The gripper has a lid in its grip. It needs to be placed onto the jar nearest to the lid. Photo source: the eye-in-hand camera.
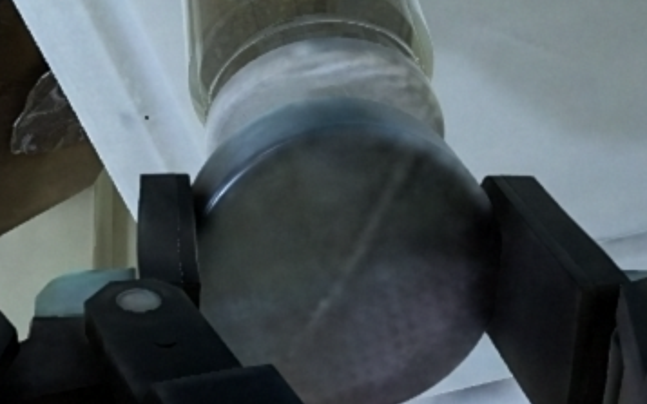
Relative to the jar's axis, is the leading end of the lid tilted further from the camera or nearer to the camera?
further
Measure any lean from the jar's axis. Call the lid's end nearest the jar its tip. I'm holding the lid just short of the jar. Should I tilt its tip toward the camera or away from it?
Toward the camera.
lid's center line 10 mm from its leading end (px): [339, 266]
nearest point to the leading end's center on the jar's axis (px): [342, 234]
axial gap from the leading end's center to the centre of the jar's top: 18 mm
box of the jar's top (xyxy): [207, 58, 446, 236]
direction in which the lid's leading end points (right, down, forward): [-0.03, -0.31, 0.95]
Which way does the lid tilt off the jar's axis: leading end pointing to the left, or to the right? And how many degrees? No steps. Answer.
5° left
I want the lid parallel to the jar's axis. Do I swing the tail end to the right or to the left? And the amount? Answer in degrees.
5° left
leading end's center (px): [327, 237]
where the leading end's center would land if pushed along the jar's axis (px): [312, 155]
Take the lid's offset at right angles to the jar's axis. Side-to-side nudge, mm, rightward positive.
2 mm
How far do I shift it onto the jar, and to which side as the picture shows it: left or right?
2 mm to the right
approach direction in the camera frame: [-0.03, -0.64, 0.76]
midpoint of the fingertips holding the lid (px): [328, 230]
